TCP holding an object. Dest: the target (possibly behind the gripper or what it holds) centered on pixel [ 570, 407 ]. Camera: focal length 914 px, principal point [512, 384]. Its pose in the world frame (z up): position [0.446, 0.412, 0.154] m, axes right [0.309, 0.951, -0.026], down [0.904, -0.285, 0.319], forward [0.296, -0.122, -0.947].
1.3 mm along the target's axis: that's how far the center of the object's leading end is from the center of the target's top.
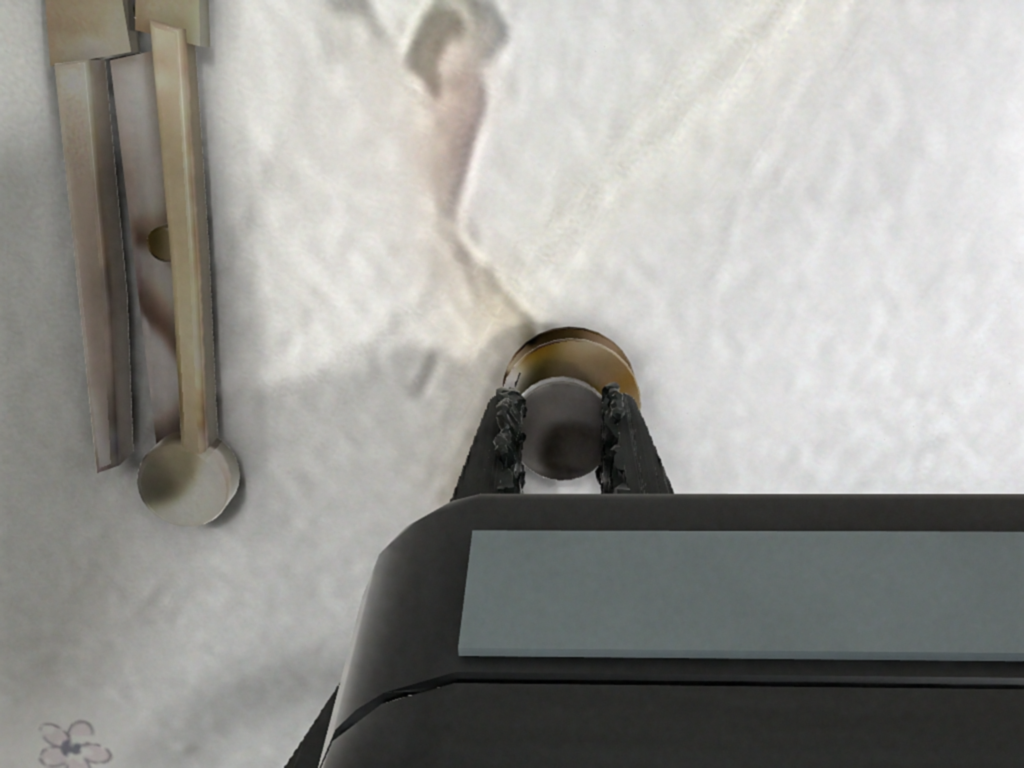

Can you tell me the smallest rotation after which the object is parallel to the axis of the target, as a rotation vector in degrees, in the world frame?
[1, 5, 0]

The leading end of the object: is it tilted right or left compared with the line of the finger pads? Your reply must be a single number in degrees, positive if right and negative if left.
0.0

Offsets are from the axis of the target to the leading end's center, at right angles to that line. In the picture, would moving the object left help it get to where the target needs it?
No

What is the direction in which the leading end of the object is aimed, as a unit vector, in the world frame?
[0.09, -0.01, -1.00]

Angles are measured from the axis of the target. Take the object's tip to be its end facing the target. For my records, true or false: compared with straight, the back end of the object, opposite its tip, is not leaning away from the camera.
True

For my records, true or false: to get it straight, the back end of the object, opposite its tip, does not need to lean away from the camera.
False

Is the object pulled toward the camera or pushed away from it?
pushed

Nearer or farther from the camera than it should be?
farther

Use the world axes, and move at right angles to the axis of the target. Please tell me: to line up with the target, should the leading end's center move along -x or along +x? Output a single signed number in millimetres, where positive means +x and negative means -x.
-2.1
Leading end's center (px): [561, 425]
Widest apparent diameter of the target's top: 140 px
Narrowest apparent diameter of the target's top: 131 px
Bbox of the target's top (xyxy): [501, 340, 640, 471]
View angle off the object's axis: 16.2 degrees
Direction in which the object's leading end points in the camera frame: [0.04, -0.24, 0.97]
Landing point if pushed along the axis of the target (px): [560, 422]
